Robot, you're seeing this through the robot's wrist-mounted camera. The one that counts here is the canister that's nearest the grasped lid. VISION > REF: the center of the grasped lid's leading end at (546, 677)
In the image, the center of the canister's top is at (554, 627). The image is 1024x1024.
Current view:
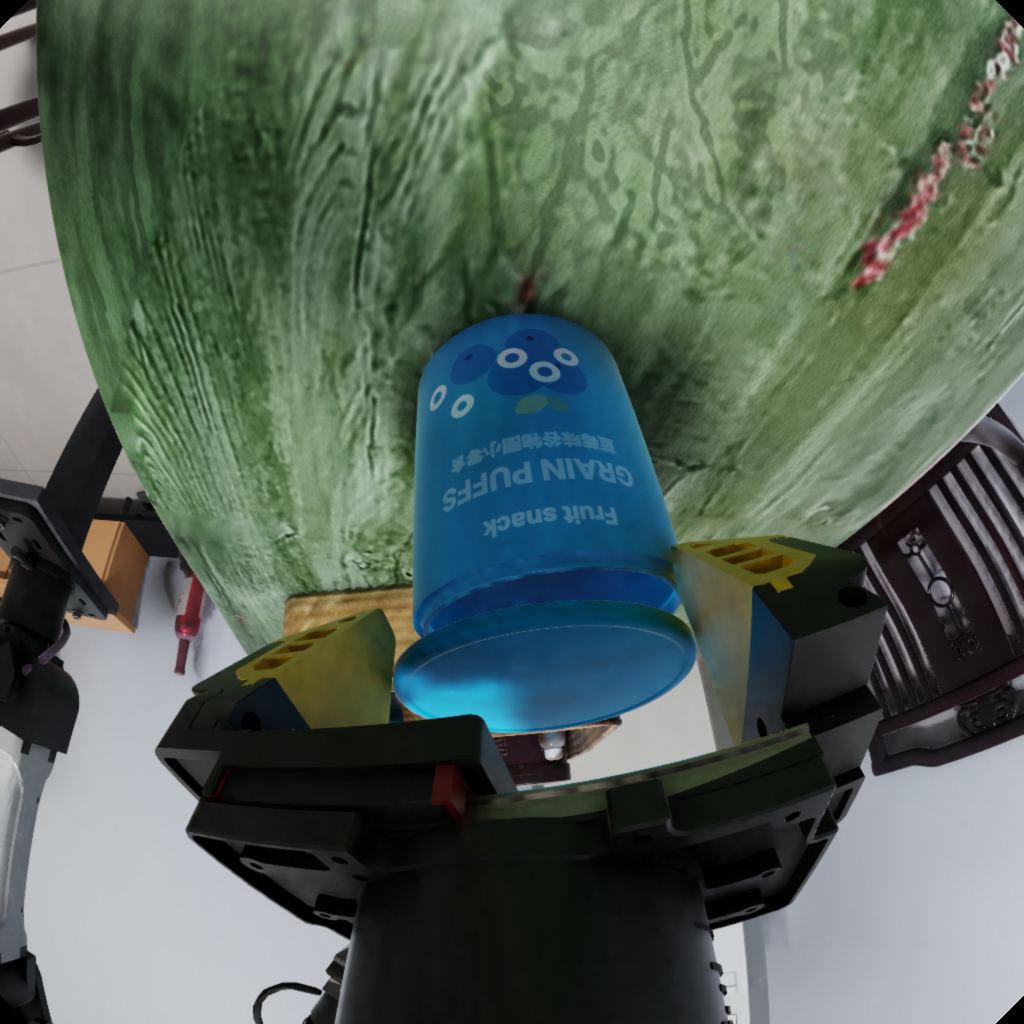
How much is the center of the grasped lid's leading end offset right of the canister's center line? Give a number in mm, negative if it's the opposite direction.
-5.0
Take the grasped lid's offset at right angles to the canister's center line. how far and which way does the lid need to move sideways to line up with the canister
5.0 mm right
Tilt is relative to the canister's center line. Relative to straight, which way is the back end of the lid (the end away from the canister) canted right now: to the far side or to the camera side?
Camera side
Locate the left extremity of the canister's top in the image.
(426, 642)
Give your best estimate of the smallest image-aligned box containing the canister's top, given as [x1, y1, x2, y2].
[422, 567, 682, 664]
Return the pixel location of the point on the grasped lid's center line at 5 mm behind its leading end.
(548, 690)
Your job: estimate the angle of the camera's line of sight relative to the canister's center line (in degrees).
71
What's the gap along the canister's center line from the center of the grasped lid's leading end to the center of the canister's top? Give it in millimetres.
16.8 mm
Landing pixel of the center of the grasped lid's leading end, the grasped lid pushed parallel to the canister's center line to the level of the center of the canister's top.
(540, 630)
